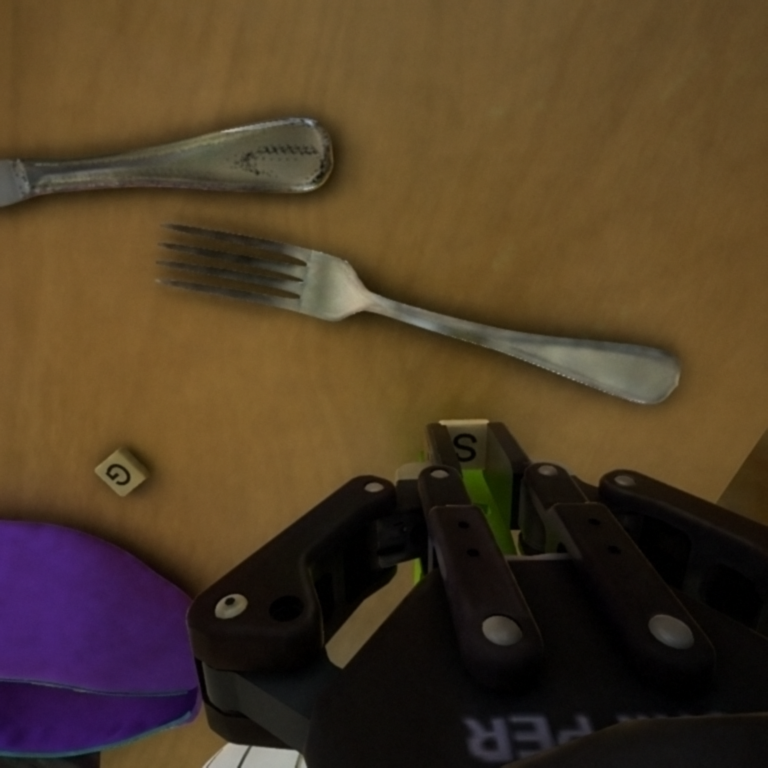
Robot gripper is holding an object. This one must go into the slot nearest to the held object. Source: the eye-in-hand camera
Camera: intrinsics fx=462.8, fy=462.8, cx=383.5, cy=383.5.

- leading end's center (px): [462, 468]
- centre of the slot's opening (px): [462, 506]
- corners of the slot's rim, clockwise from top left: [434, 498], [489, 504], [491, 514], [434, 508]
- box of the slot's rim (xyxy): [434, 498, 491, 514]
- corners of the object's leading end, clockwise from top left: [436, 465], [485, 464], [489, 470], [438, 471]
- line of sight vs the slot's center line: 57.7 degrees
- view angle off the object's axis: 61.9 degrees
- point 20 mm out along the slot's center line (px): [469, 458]
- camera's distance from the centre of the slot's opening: 17.9 cm
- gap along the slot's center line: 12 mm
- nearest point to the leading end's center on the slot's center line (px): [466, 476]
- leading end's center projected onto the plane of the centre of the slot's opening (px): [458, 497]

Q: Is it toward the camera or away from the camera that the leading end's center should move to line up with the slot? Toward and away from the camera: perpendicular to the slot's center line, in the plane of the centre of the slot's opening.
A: toward

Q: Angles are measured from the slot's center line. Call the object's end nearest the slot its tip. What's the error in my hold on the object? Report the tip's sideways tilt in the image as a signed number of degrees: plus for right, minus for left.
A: 4.7°

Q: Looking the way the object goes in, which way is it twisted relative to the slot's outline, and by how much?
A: Counterclockwise, 6.1°

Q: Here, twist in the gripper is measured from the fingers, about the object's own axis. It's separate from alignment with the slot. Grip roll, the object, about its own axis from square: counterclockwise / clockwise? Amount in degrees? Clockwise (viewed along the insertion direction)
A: 0.9 degrees counterclockwise
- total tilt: 4.7 degrees
